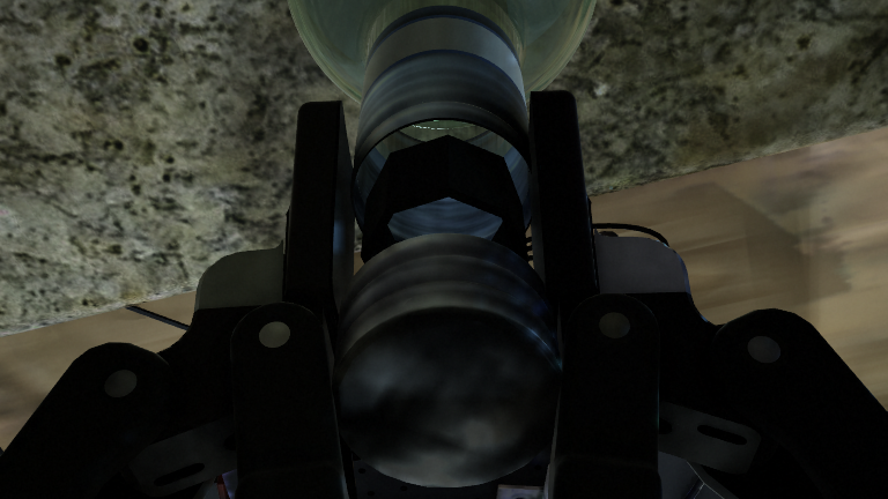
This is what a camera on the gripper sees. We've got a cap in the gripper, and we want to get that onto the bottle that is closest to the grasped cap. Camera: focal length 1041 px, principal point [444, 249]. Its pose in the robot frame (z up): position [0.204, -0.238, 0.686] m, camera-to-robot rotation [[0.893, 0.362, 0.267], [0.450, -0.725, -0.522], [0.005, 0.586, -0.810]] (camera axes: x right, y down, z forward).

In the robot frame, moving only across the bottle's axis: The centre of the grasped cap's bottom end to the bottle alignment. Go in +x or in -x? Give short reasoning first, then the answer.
Move right ≈ -0.1 mm, along [0.89, 0.46, 0.00]
Move away from the camera ≈ -3.1 mm, along [0.46, -0.89, 0.00]
x: -0.1 × 0.89 + -3.1 × 0.46 = -1.5 mm
=> -x
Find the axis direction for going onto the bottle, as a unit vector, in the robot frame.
[0.00, 0.00, -1.00]
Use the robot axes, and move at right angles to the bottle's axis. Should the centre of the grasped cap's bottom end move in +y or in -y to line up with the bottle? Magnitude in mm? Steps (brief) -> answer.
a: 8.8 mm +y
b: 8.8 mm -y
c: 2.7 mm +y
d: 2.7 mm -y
Move right ≈ -0.1 mm, along [0.89, 0.46, 0.00]
Move away from the camera ≈ -3.1 mm, along [0.46, -0.89, 0.00]
y: -0.1 × 0.46 + -3.1 × -0.89 = 2.7 mm
=> c
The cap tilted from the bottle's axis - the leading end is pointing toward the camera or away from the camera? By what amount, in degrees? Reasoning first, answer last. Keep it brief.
Leading end at [445, 319]
10 mm back along its center line: [447, 365]
If it were straight, that would be at [446, 367]
The difference has a component of 2.4 px toward the camera
At about 5.67 px/mm, that's 2.4 / 5.67 = 0.4 mm
Its tail end leans asin(0.4 / 10) = 2° that way, so its leading end points away from the camera
=> 2° away
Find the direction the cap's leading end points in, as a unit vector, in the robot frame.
[0.01, -0.04, -1.00]
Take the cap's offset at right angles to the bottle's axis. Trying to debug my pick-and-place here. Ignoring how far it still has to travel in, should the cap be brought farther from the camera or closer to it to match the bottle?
Closer
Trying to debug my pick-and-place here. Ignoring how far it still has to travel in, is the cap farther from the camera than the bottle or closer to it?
Farther
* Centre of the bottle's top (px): [444, 259]
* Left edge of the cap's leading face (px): [339, 321]
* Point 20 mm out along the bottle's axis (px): [445, 351]
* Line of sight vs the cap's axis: 37°
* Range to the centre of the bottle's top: 15.1 cm
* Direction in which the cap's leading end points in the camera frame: [-0.02, -0.55, 0.83]
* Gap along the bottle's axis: 9.8 mm
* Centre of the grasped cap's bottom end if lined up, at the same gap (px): [444, 301]
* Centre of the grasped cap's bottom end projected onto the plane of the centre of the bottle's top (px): [445, 276]
